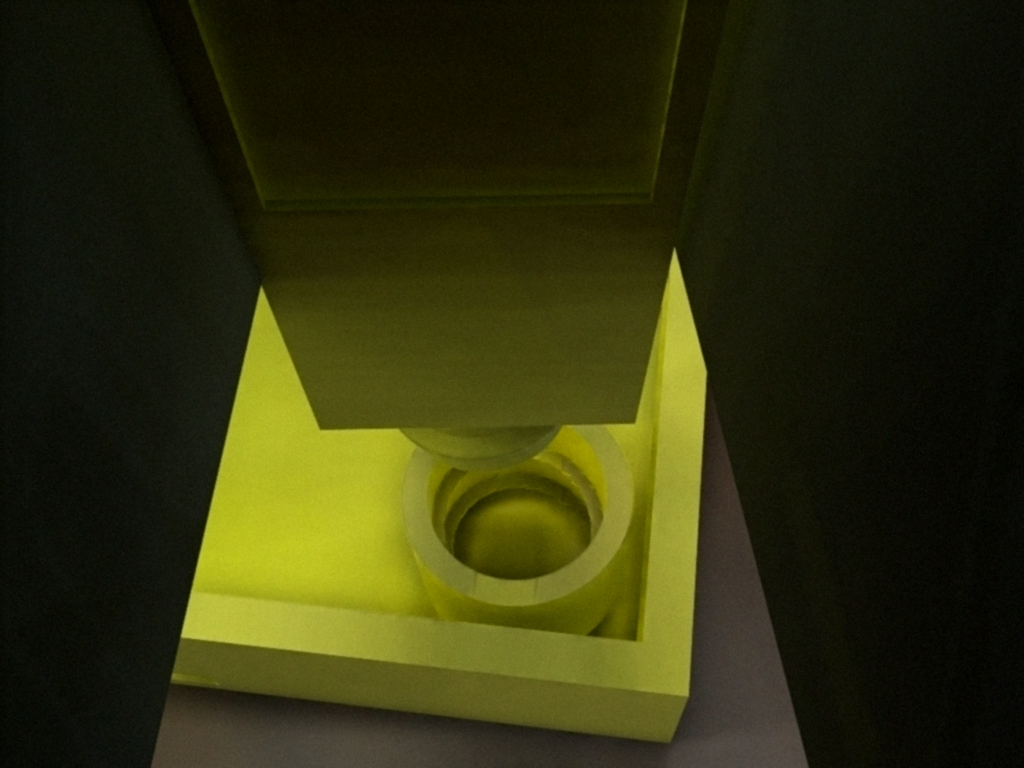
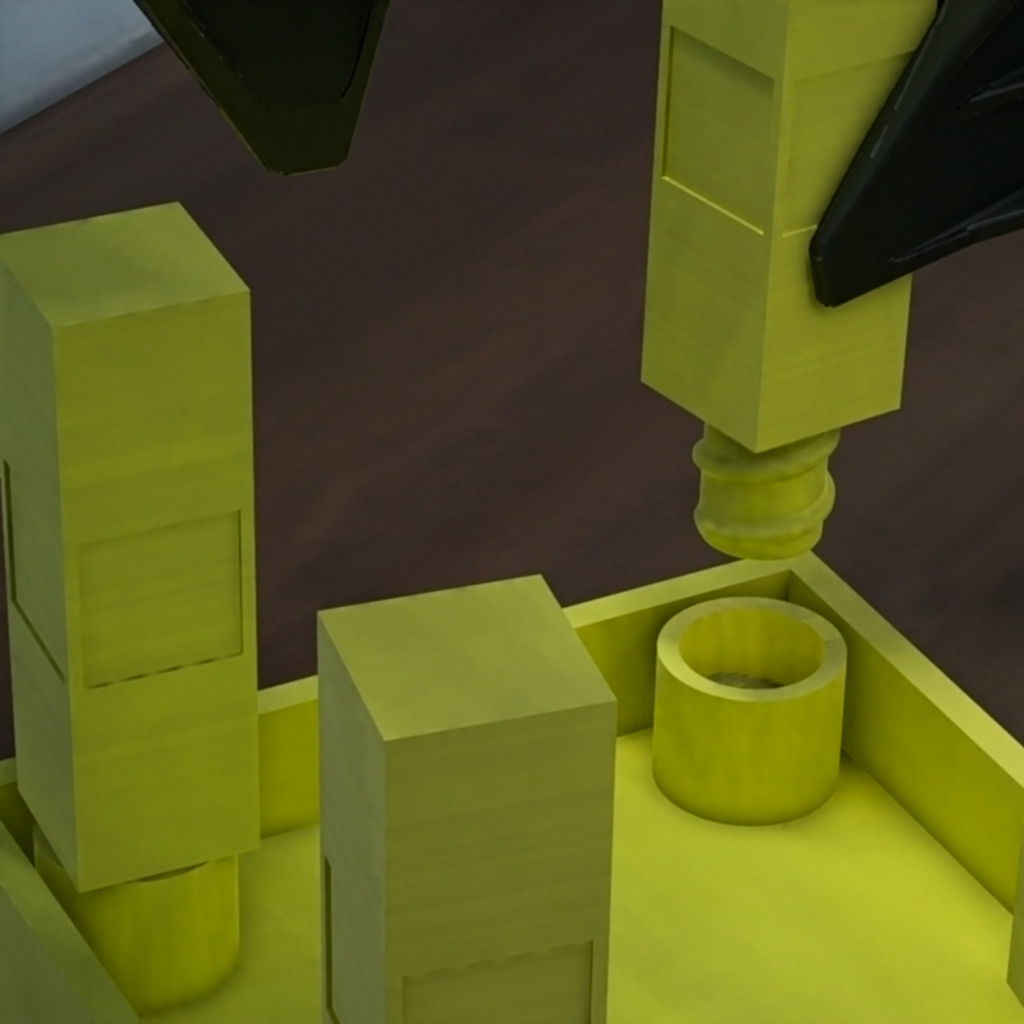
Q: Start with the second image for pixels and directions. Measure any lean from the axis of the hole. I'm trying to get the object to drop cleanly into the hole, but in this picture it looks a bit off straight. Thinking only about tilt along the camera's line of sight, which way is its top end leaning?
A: Away from the camera

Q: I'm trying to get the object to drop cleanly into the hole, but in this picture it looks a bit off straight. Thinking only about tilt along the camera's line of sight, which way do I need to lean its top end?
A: Toward the camera

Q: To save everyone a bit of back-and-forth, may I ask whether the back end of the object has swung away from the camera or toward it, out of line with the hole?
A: Away

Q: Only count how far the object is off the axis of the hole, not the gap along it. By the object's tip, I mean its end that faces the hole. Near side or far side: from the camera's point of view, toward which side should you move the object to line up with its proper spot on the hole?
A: Far side

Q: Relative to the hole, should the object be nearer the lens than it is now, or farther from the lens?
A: Farther
